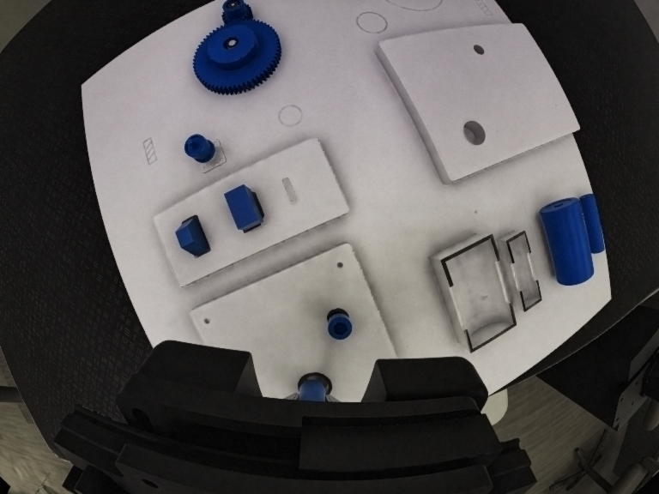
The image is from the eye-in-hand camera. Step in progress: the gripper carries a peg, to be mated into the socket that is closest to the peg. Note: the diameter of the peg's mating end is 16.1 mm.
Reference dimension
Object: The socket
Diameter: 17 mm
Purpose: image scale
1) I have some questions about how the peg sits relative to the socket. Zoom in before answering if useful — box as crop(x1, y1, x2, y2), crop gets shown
crop(280, 350, 380, 450)
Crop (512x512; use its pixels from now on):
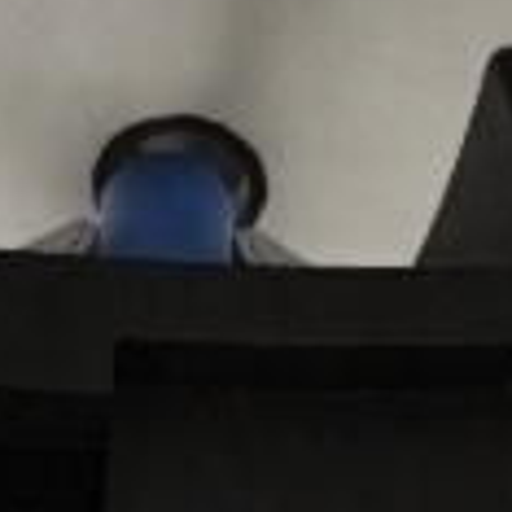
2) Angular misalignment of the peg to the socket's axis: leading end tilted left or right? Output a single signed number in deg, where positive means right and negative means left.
0.0
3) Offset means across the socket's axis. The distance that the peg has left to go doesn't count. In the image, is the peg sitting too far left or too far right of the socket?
Left
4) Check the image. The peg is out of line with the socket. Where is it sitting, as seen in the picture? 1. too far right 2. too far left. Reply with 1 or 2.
2
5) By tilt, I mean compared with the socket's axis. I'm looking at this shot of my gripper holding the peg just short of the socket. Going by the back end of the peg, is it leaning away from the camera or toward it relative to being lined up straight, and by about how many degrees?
Toward the camera, 9.9°
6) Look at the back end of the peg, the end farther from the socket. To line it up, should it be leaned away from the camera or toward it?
Away
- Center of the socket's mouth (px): (180, 189)
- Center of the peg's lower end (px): (166, 209)
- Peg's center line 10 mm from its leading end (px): (164, 239)
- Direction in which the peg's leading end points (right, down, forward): [-0.04, 0.12, 0.99]
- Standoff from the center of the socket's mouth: 4.7 mm
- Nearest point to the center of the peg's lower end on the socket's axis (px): (180, 208)
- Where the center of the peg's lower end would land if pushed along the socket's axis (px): (167, 190)
